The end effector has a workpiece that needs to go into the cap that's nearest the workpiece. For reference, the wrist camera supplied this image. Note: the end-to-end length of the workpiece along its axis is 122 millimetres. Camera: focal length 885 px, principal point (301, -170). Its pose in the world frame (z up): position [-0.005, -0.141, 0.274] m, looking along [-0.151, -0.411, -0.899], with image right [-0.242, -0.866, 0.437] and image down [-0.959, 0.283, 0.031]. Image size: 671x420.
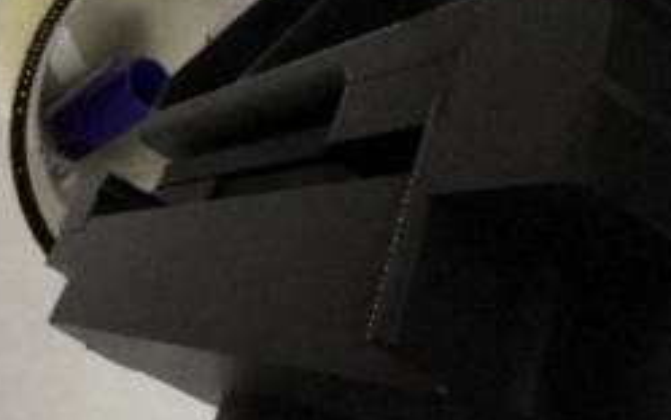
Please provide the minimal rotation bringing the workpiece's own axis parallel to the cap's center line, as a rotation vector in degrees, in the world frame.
[13, 3, -6]
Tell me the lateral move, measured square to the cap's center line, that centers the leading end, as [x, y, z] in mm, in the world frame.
[0.2, 2.3, 1.5]
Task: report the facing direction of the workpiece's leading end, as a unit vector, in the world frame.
[-0.43, 0.31, -0.85]
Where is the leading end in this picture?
(208, 44)
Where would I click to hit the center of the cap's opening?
(150, 83)
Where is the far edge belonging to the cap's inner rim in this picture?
(165, 73)
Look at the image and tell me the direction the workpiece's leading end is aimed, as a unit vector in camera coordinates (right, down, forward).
[-0.53, 0.48, 0.70]
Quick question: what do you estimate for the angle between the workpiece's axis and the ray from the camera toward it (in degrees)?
33°
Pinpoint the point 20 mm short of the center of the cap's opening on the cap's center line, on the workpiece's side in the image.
(195, 52)
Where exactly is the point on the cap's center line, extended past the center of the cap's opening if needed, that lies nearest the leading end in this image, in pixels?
(202, 48)
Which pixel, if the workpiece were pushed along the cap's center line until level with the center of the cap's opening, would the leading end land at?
(156, 79)
